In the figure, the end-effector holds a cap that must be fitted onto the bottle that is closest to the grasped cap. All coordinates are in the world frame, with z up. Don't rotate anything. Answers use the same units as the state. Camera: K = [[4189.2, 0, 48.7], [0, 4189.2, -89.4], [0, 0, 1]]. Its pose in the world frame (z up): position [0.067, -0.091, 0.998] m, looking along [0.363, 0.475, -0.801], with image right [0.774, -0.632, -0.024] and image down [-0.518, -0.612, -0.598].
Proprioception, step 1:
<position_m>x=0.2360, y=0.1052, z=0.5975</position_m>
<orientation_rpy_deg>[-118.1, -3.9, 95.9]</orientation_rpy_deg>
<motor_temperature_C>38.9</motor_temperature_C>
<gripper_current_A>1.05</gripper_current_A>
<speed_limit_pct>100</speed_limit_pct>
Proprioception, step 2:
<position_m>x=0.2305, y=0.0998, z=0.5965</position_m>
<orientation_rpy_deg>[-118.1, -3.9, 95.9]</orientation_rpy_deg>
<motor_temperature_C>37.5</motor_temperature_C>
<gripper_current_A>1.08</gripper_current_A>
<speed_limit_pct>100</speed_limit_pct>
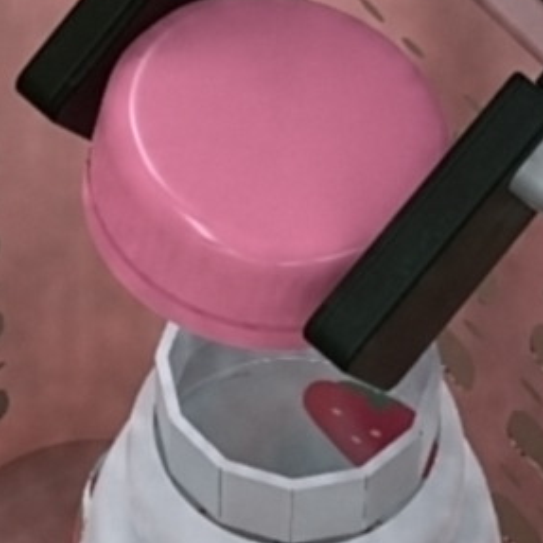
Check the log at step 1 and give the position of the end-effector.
x=0.2360, y=0.1052, z=0.5975

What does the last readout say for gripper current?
1.08 A

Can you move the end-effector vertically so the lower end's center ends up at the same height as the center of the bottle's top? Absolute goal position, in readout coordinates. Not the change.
x=0.2305, y=0.0998, z=0.5646
